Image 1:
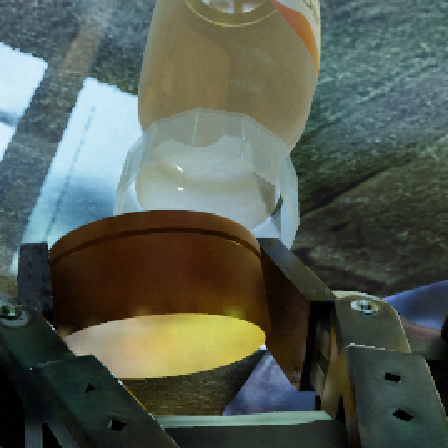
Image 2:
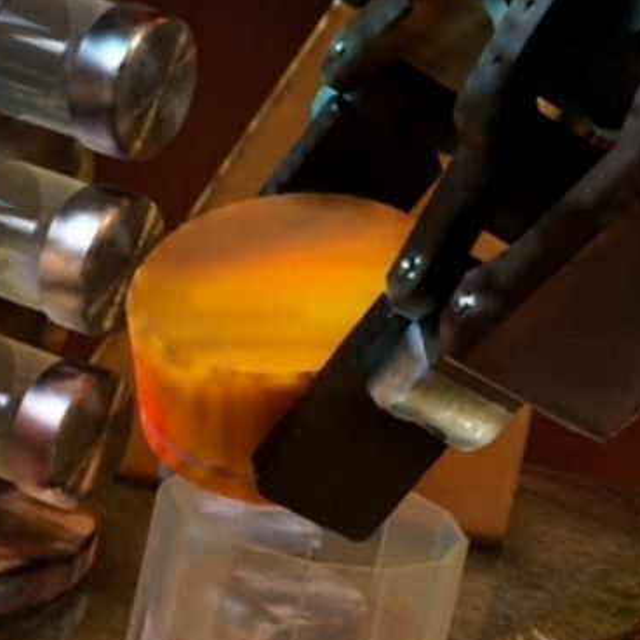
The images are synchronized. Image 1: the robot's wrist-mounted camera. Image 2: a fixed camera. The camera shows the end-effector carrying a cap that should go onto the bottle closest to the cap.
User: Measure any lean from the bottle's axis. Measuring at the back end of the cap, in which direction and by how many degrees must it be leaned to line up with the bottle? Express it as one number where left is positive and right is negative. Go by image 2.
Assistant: -14°
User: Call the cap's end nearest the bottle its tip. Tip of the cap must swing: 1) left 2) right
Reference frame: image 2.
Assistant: 1
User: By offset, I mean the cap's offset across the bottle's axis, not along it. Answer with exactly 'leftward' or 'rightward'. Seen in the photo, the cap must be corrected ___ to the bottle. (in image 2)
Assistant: rightward
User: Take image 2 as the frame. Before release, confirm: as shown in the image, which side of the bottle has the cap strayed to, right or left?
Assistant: Left
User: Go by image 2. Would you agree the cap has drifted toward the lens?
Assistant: No
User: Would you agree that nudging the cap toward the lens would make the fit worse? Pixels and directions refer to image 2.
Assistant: No
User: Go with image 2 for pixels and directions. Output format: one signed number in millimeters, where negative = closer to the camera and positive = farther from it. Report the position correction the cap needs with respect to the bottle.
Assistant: -10.8
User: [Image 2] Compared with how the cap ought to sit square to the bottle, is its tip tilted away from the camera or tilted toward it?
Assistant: Away from the camera
